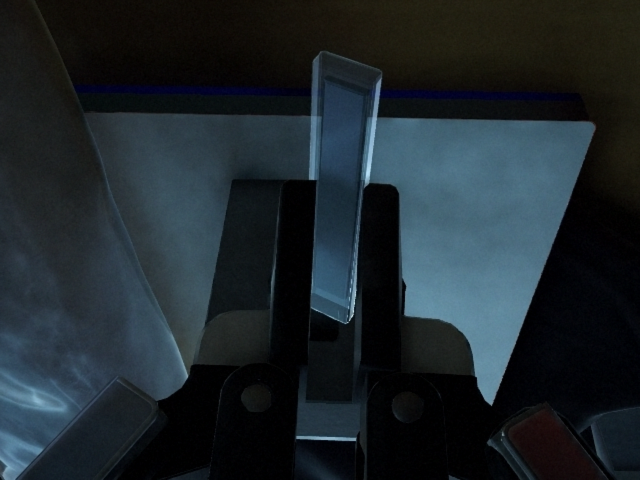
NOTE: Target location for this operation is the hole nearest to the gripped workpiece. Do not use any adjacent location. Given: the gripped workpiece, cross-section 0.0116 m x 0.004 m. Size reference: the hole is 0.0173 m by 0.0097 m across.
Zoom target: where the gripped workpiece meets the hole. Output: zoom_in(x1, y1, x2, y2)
zoom_in(230, 180, 440, 390)
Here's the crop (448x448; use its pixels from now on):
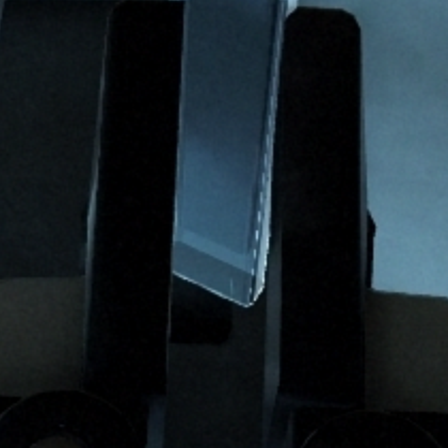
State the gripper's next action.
Tilt the gripped workpiece's rear end 4.9 degrees left, pivoting on its leading end. Twist it 25.5 degrees counterclockwise, as seen from its rear end. Move the gripped workpiece 6.4 mm left. Then push it straight in.
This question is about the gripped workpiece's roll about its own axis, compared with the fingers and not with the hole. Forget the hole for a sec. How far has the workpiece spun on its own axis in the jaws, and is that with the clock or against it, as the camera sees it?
26.4 degrees with the clock
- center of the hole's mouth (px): (156, 306)
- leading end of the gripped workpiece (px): (211, 277)
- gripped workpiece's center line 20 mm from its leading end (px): (219, 163)
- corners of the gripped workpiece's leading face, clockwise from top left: (174, 243), (265, 286), (249, 312), (156, 268)
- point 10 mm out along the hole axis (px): (150, 257)
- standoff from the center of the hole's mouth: 6.3 mm
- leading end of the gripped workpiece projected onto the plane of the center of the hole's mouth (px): (213, 308)
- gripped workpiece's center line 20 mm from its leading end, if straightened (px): (203, 167)
